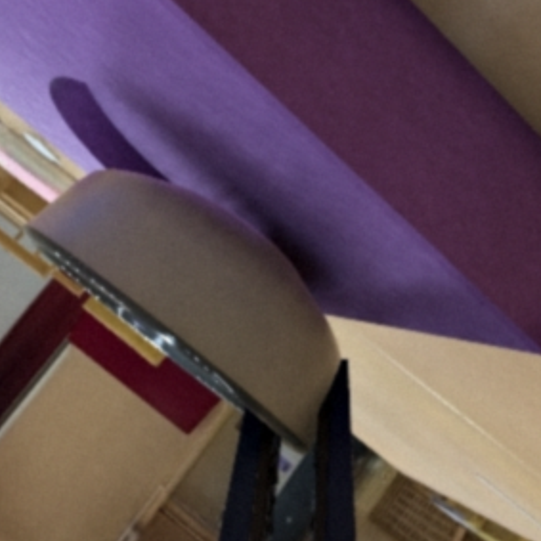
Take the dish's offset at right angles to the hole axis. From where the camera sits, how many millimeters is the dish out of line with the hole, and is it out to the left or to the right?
24 mm, to the right

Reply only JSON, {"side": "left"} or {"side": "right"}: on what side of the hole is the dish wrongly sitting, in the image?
{"side": "right"}

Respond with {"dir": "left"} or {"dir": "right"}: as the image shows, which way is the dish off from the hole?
{"dir": "right"}

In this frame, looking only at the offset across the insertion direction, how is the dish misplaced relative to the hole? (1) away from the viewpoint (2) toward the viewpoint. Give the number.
2

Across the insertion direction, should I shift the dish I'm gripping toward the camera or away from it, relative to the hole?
I should shift it away from the camera.

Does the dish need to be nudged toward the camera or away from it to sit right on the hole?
Away from it
